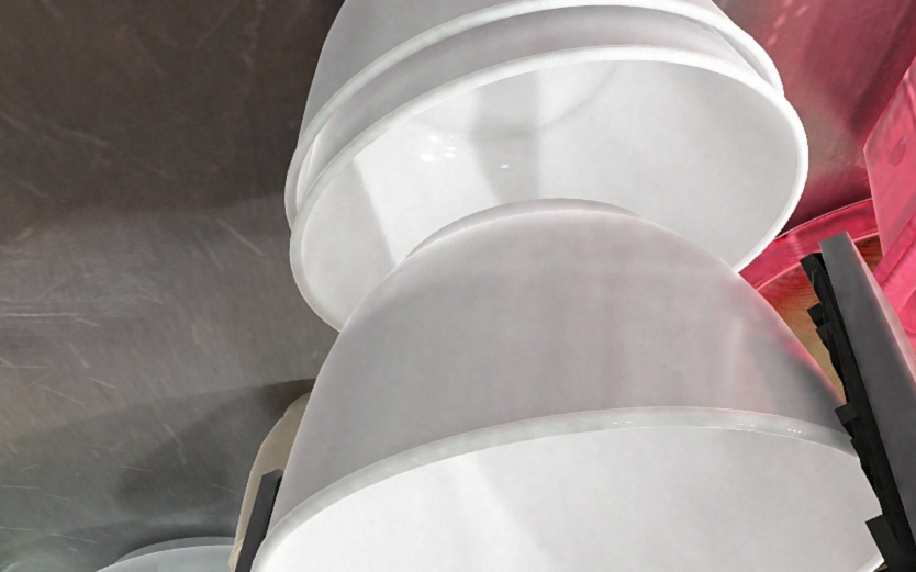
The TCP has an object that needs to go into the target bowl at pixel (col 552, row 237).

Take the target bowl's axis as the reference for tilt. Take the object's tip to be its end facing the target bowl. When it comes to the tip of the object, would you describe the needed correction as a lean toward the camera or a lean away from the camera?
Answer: Toward
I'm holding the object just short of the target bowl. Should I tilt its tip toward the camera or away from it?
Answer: Toward the camera.
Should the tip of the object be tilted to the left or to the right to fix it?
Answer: The tip should be tilted to the left.
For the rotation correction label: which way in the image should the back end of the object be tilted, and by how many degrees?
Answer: Right, 4°
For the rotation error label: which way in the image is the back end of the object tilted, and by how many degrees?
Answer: Left, 4°
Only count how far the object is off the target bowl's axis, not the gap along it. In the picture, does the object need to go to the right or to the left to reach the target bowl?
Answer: It needs to go to the right.
